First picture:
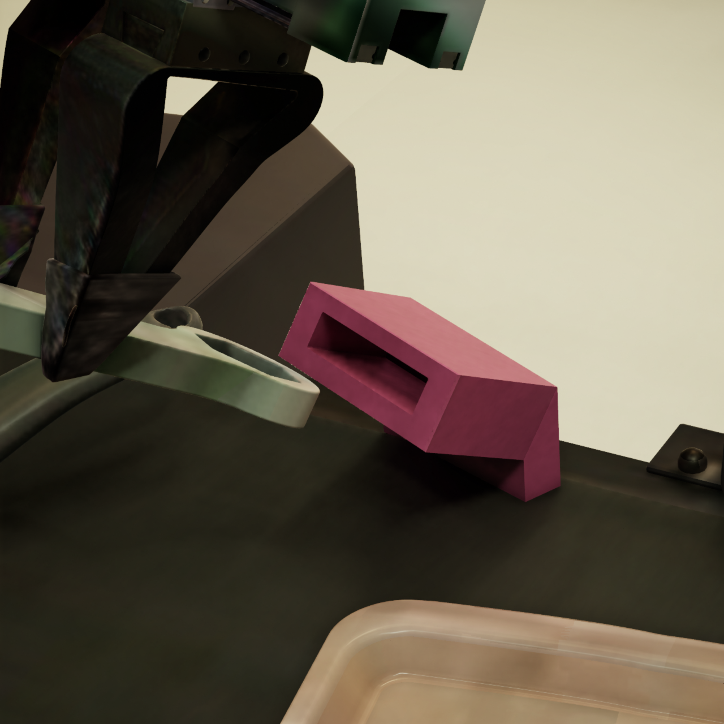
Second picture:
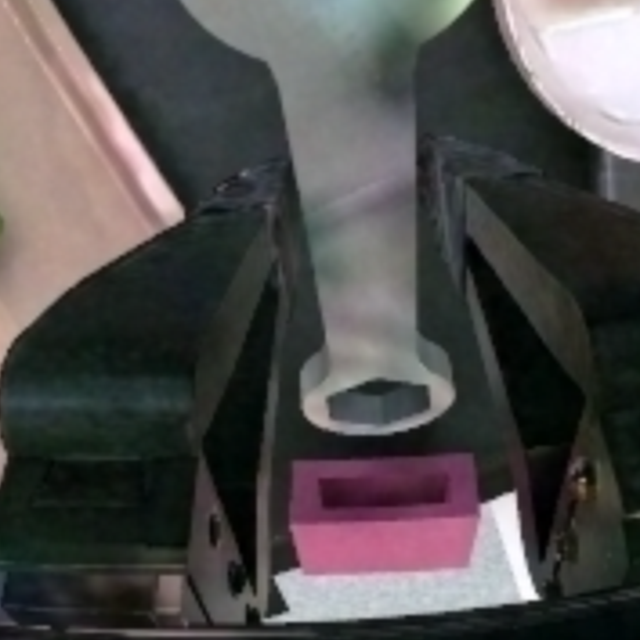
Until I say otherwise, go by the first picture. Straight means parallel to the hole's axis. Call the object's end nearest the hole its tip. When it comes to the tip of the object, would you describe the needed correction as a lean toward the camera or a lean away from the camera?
Toward
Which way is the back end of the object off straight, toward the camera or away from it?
Toward the camera, by 4°.
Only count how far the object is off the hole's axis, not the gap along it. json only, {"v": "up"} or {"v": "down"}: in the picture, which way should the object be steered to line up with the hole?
{"v": "up"}
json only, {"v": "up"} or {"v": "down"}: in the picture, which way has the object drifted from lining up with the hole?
{"v": "down"}
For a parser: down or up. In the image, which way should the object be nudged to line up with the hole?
up
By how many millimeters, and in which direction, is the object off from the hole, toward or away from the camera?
2.5 mm away from the camera
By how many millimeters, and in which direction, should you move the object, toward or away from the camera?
2.5 mm toward the camera
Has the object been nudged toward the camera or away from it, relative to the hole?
Away from it
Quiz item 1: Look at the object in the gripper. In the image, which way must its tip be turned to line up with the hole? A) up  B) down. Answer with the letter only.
A
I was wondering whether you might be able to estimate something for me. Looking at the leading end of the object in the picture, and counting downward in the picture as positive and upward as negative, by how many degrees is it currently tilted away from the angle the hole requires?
+5°
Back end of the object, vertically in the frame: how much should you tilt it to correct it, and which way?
5°, down
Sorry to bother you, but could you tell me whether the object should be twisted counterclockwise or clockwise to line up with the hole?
Clockwise
